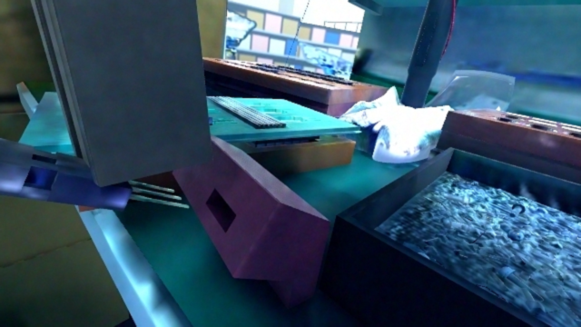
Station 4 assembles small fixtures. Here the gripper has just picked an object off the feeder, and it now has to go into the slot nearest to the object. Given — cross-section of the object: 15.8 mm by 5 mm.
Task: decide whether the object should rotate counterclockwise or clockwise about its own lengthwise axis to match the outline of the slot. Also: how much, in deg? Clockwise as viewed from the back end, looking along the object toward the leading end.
7° clockwise

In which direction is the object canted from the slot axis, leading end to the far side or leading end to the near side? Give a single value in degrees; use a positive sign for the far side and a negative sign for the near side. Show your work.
If it were straight, the object would be seen about 64° from end-on
It's seen about 64° from end-on
Its back end leans 64 - 64 = 0°
Answer: 0
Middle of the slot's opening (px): (219, 208)
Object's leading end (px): (180, 198)
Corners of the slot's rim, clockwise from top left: (214, 188), (236, 215), (225, 233), (205, 203)
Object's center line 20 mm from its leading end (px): (92, 181)
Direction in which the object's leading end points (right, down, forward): [0.64, 0.28, 0.71]
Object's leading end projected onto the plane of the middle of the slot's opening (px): (220, 209)
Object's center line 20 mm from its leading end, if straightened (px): (94, 174)
